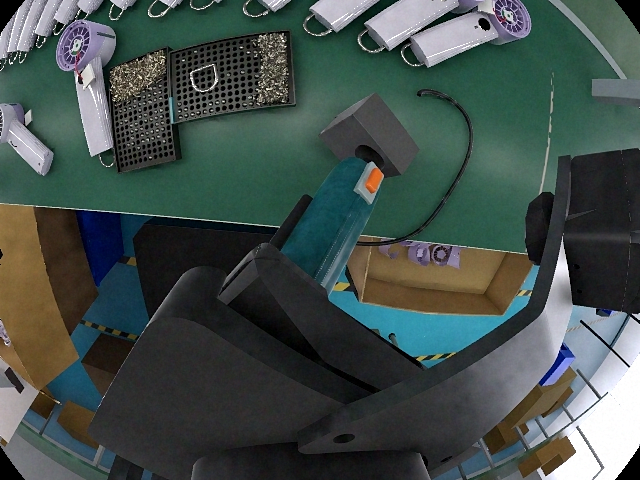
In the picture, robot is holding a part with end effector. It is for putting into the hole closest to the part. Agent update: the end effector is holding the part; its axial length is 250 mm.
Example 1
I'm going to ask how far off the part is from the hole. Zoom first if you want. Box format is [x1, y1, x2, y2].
[290, 130, 420, 260]
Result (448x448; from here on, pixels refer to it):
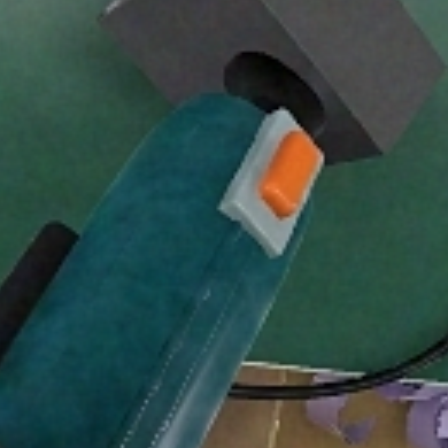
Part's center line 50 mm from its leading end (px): (185, 248)
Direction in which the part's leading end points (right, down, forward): [0.42, -0.73, 0.53]

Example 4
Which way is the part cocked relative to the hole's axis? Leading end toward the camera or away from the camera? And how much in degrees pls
Away, 19.2°

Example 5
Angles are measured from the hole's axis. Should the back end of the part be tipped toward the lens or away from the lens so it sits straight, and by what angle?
Away from the lens, 19.2°
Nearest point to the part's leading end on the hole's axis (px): (262, 111)

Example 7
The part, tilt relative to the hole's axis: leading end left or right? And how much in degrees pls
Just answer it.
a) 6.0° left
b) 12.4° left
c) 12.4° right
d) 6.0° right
a

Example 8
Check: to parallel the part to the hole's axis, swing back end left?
Yes
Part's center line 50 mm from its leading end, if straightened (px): (137, 266)
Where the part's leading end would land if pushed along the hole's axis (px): (274, 97)
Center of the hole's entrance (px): (273, 98)
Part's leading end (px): (263, 110)
